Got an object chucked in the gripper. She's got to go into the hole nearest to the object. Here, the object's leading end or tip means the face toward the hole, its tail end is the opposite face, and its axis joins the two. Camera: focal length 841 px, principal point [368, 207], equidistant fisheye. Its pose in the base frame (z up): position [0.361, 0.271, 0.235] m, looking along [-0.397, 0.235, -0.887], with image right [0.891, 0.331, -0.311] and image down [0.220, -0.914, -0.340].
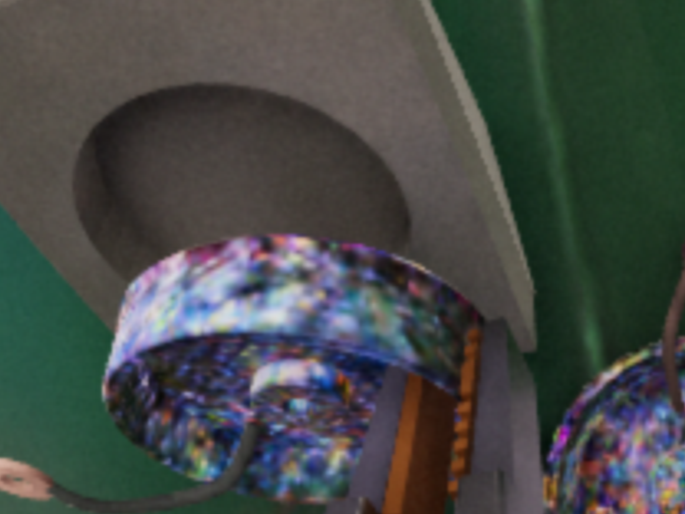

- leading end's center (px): [306, 345]
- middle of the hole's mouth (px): [237, 224]
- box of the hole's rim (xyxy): [73, 83, 410, 331]
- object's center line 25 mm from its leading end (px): [292, 460]
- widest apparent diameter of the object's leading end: 366 px
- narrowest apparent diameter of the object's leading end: 194 px
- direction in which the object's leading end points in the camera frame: [0.06, -0.75, 0.66]
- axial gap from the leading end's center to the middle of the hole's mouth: 0.0338 m
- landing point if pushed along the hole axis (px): [326, 224]
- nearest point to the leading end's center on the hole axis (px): [206, 342]
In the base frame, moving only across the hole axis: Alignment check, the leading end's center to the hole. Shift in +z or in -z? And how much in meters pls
+z, 0.0041 m
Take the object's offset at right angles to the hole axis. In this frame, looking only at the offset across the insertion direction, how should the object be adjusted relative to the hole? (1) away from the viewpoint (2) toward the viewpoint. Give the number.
1
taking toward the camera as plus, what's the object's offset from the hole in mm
+6.5 mm
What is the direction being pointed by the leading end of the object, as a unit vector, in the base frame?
[-0.37, 0.86, -0.34]
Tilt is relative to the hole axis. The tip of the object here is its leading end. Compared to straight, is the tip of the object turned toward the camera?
Yes
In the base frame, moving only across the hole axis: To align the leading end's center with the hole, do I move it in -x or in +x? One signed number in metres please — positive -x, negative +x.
0.0195
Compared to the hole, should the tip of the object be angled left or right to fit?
Right.
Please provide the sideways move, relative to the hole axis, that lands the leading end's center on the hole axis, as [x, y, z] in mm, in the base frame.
[-19.5, -6.4, 4.1]
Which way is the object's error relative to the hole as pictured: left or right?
Right
